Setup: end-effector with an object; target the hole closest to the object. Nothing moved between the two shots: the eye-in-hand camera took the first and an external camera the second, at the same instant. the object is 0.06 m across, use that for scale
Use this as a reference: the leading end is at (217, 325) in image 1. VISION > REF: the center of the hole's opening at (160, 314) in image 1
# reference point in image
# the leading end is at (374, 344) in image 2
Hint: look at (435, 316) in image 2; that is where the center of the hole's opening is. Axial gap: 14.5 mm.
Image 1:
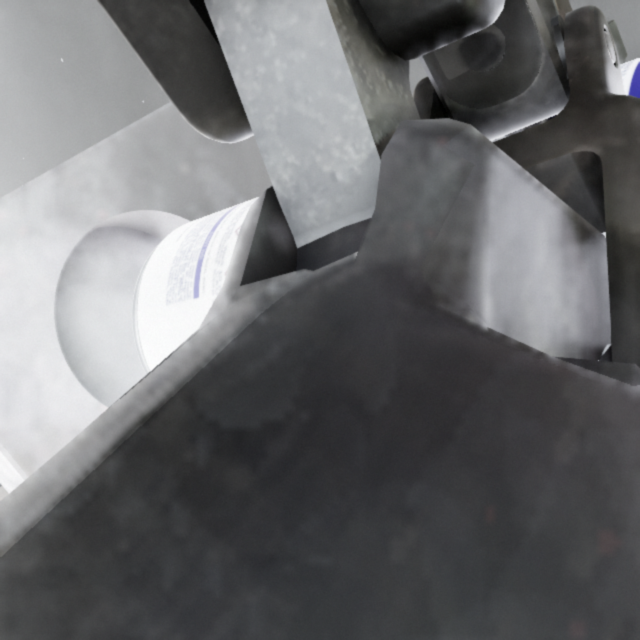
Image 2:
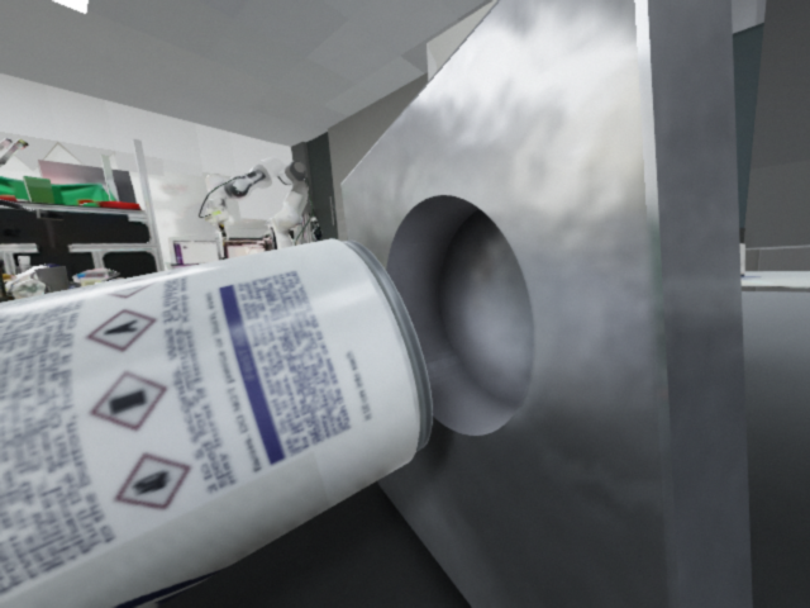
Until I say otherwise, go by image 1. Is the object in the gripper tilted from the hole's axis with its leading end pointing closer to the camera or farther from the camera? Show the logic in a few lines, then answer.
If it were straight, the object would be seen about 32° from end-on
It's seen about 41° from end-on
Its back end leans 41 - 32 = 9° farther from the camera, so its leading end points closer to the camera
Answer: closer
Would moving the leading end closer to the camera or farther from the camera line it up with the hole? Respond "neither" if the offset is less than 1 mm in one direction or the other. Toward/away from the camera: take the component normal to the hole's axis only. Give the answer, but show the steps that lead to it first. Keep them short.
Image 1: leading end at (217, 325), hole at (160, 314)
Image 2: leading end at (374, 344), hole at (435, 316)
Let g be the gap along the axis, d the offset away from image 1's camera, and s the offset downward in image 1
s ≈ 6.3 mm
In image 1 it looks 14.9 mm out along the axis: 0.46 g + 0.89 d - 0.03 s = 14.9
In image 2 it looks 17.9 mm out along the axis: 0.83 g + 0.31 d + 0.46 s = 17.9
Solving: g = 14.6 mm, d = 9.4 mm
Answer: closer
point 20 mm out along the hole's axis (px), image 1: (194, 307)
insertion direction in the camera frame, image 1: [-0.63, 0.10, 0.77]
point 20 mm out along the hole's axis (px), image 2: (366, 329)
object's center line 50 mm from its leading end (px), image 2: (156, 424)
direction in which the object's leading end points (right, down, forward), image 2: [0.87, -0.28, 0.42]
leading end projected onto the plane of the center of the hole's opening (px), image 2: (418, 334)
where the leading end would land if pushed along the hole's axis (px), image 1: (192, 329)
